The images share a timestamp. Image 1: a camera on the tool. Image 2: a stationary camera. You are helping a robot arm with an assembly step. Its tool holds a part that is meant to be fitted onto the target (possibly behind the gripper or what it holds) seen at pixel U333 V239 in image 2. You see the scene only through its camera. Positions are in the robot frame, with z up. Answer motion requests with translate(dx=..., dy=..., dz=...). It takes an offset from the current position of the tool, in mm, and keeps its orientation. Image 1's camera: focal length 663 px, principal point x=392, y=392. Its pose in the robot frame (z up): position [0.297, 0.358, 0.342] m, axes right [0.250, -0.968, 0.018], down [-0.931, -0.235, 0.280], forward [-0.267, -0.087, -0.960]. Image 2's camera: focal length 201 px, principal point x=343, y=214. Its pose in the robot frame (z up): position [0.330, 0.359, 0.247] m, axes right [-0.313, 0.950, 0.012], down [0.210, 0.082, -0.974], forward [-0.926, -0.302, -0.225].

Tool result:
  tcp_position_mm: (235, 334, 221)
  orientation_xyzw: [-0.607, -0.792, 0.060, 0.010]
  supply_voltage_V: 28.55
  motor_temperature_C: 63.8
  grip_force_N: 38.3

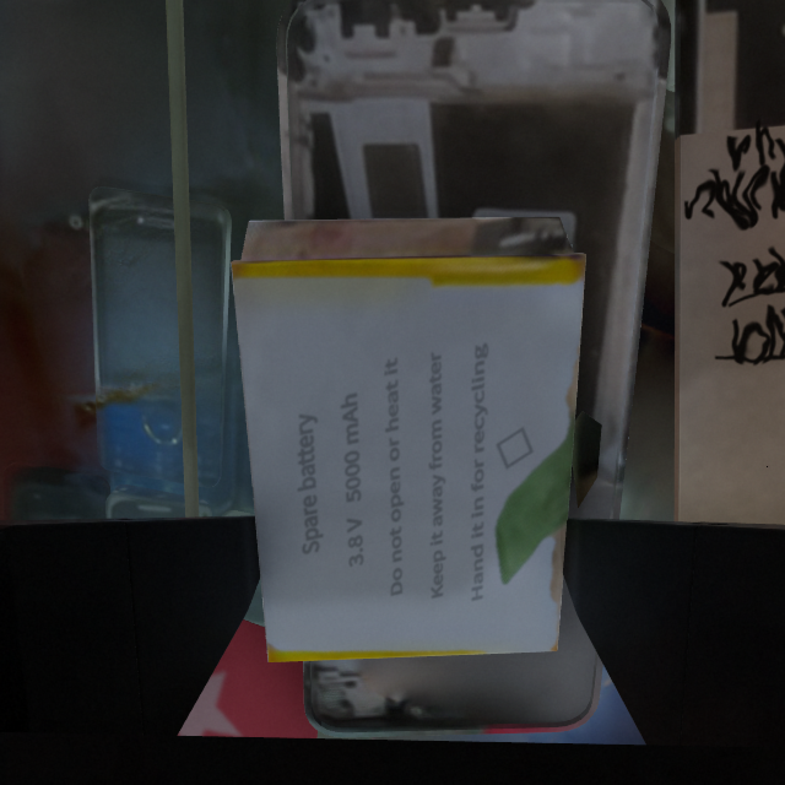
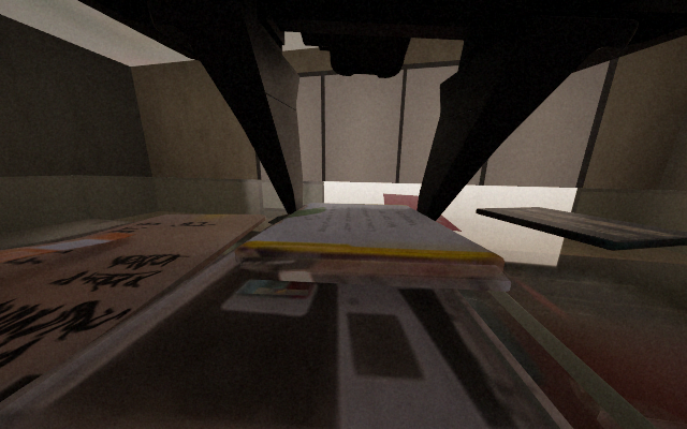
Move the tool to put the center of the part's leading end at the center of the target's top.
translate(dx=8, dy=-9, dz=-3)
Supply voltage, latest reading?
28.55 V
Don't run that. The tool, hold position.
translate(dx=0, dy=0, dz=0)
